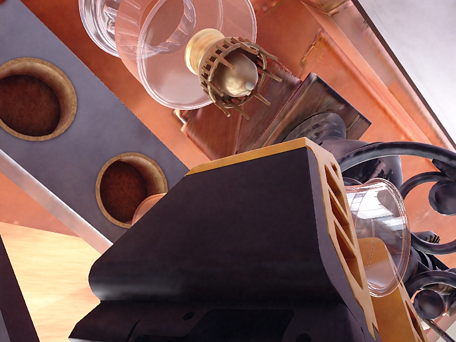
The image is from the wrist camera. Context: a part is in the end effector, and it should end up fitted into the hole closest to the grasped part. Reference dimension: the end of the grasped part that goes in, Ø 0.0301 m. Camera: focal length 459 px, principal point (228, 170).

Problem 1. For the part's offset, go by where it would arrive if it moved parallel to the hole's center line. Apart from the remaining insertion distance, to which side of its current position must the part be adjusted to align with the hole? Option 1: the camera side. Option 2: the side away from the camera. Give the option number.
1
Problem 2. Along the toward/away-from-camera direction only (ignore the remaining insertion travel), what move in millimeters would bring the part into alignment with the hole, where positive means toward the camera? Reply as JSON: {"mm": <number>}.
{"mm": 4.7}
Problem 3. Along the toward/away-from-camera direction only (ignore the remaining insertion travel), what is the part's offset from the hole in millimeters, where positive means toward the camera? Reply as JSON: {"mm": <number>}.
{"mm": -4.7}
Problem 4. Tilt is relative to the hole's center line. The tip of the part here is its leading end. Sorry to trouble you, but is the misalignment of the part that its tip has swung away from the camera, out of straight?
No
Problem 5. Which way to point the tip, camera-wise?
Away from the camera.
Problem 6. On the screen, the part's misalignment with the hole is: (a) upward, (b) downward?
(b) downward
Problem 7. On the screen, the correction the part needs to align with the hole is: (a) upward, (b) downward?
(a) upward
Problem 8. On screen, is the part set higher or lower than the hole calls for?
lower
